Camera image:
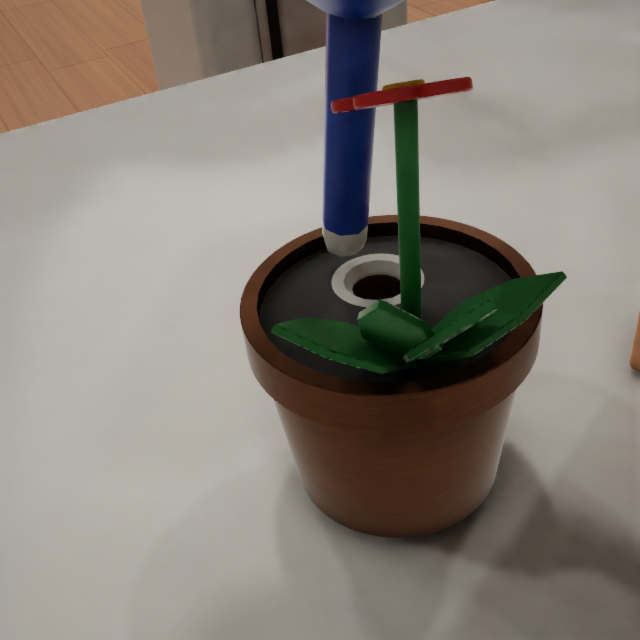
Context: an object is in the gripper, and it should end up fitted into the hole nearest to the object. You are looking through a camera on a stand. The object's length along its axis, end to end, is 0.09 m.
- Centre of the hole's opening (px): (377, 279)
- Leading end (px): (343, 245)
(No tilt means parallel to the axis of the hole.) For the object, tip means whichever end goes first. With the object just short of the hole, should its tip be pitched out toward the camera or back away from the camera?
Out toward the camera
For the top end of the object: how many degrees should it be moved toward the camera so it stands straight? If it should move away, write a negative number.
-6°
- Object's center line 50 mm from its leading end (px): (352, 45)
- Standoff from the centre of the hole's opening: 6.2 mm
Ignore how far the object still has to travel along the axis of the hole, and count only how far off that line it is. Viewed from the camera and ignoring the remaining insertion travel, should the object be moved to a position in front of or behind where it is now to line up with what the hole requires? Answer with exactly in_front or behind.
in_front
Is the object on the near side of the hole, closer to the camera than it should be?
No
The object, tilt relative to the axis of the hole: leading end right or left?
Left
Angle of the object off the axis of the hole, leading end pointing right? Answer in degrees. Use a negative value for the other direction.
-6
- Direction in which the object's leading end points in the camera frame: [-0.01, 0.72, 0.69]
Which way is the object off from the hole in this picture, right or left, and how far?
Left, 7.4 mm
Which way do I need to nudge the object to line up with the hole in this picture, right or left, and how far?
Right, 7.4 mm
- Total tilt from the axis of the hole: 8 degrees
